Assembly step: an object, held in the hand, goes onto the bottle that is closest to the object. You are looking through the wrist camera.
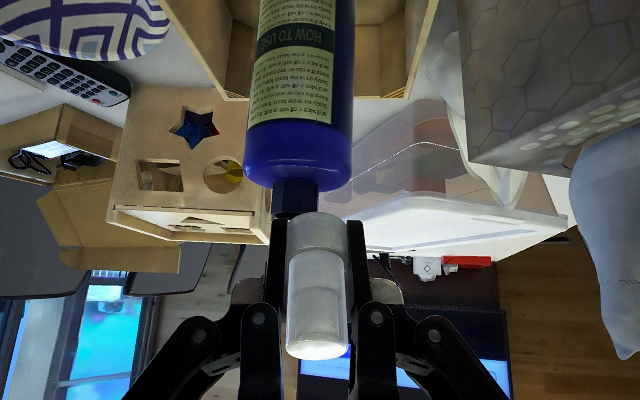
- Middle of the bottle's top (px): (294, 216)
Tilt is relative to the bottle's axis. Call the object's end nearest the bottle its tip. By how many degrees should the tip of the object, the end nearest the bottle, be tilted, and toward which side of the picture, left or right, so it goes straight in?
2° to the right
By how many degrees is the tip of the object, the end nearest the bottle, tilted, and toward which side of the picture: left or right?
2° to the left
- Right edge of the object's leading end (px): (347, 232)
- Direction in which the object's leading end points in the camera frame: [-0.01, -0.74, 0.67]
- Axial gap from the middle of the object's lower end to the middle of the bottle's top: 6.8 mm
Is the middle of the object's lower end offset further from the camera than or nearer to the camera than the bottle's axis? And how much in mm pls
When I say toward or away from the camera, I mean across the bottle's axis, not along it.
Hard to tell from this view: probably between 9.0 mm nearer and 2.0 mm further. A closer look or another angle would help.
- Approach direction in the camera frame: [0.04, -0.97, 0.24]
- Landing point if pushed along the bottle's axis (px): (317, 216)
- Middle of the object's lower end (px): (316, 231)
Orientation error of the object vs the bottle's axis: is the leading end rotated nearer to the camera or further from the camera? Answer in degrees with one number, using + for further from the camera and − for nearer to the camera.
+28
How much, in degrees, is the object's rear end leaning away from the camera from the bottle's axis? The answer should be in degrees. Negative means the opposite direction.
-28
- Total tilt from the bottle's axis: 28°
